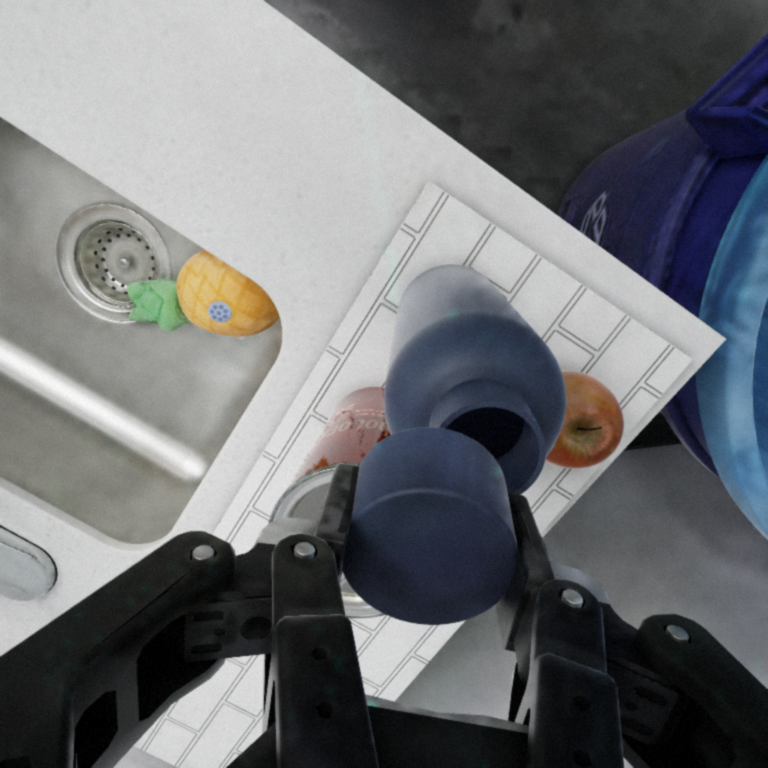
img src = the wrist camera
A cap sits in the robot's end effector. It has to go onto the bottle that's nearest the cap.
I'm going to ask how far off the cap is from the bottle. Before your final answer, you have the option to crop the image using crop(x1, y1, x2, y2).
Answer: crop(190, 220, 640, 670)
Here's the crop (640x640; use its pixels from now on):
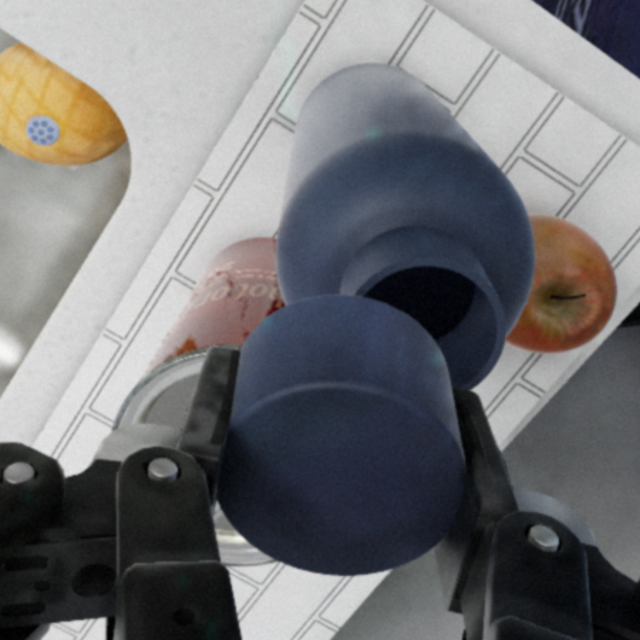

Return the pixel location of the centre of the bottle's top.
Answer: (423, 333)

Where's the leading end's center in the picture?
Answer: (340, 384)

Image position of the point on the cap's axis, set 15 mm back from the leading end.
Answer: (338, 435)

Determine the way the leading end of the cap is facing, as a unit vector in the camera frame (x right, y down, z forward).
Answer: [0.09, -0.43, 0.90]

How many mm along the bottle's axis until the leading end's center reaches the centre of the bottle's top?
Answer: 22.7 mm

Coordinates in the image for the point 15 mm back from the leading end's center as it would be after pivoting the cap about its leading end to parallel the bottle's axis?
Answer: (342, 427)

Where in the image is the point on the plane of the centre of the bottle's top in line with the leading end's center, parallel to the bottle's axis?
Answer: (338, 333)

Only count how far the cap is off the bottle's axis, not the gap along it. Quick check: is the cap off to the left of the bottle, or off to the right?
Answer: It's off to the left.

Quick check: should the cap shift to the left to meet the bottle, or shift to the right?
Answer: It should shift to the right.

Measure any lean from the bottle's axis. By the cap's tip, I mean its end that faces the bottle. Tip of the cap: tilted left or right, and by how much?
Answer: Right by 3.3°

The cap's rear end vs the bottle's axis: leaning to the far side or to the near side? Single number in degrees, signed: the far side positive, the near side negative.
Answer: +6.1

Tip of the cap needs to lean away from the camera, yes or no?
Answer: Yes

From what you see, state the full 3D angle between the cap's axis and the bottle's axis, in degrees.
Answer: 6.9
